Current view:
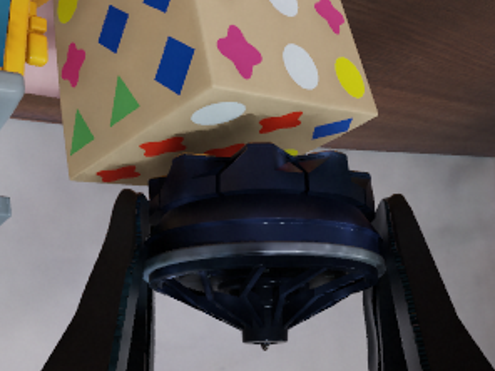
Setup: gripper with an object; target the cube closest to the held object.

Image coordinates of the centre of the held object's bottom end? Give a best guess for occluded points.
(259,179)

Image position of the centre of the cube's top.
(225,153)

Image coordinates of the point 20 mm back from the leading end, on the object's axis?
(261,266)

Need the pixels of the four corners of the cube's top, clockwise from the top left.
(68,184), (214,89), (381,118), (232,192)

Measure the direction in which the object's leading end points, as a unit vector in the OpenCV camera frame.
[-0.02, -0.85, 0.52]

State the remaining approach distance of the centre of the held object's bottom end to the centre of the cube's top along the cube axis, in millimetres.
10.0 mm

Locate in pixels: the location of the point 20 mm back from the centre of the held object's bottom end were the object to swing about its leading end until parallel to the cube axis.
(280,265)

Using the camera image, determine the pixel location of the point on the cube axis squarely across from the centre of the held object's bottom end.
(234,193)

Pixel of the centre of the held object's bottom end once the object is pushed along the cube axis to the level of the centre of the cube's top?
(249,138)

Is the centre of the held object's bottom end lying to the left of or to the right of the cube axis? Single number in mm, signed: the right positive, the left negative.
6.3

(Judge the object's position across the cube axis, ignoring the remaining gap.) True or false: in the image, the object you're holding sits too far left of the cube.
False

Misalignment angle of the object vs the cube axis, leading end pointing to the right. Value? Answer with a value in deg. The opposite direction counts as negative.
11

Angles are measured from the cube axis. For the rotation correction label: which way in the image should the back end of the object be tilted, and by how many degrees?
Right, 11°

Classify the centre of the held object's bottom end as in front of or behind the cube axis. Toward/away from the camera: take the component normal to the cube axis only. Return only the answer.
in front

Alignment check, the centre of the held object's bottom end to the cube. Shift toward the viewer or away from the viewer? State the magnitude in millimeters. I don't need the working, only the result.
away, 7.1 mm

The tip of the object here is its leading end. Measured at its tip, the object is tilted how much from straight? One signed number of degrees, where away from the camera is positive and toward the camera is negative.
+6°

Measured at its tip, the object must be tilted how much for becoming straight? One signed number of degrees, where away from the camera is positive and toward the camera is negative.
-6°

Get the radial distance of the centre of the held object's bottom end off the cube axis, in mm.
9.5 mm
